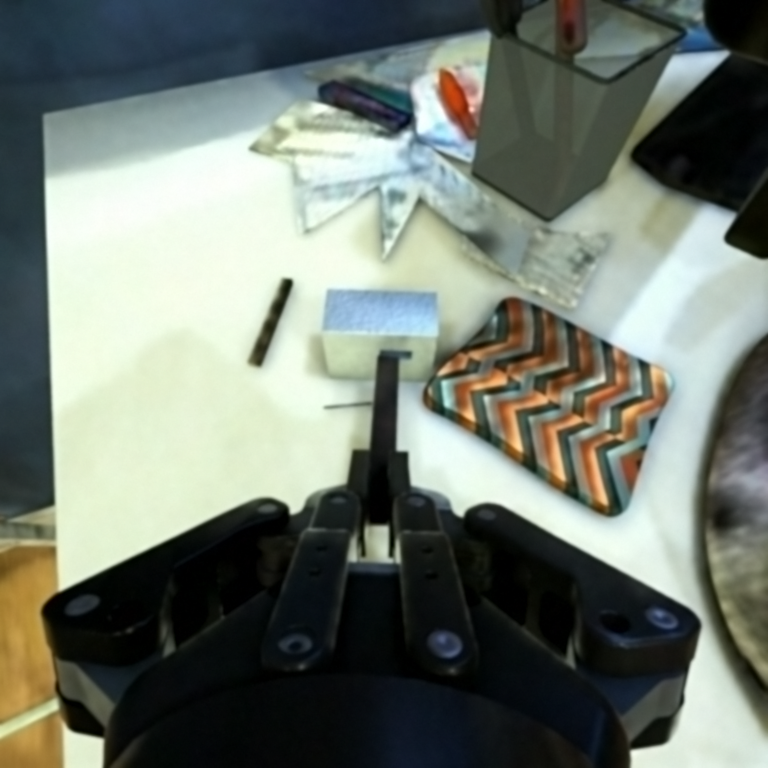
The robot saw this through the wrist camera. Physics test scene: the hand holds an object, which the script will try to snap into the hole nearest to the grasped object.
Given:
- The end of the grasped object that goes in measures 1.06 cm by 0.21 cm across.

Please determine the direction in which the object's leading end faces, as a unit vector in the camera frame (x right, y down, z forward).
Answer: [0.04, -0.75, 0.66]

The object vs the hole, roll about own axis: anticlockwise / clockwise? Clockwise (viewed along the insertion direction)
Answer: clockwise

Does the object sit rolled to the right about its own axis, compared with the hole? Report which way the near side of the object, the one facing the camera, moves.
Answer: yes

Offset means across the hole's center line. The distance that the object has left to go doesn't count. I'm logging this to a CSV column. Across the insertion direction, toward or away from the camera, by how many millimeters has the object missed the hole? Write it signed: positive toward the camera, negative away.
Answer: 5.0

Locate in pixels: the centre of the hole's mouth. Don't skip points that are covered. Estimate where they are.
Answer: (395, 354)

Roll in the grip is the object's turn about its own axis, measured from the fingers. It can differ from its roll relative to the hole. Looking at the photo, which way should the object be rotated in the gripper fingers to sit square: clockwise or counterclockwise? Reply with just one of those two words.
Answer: counterclockwise

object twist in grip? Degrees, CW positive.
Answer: +11°

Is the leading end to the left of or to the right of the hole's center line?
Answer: left

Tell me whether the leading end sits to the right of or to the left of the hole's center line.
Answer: left

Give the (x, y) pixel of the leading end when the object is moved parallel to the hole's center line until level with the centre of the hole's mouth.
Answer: (388, 348)

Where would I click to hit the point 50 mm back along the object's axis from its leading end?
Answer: (384, 444)

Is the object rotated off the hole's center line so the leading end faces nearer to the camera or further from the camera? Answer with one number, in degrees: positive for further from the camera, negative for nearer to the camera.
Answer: 11

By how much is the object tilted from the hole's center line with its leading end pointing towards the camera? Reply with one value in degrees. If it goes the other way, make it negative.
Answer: -11

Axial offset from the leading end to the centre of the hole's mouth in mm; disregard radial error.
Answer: 4.9 mm

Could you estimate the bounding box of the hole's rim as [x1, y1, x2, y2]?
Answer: [379, 349, 412, 359]

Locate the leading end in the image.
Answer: (388, 357)
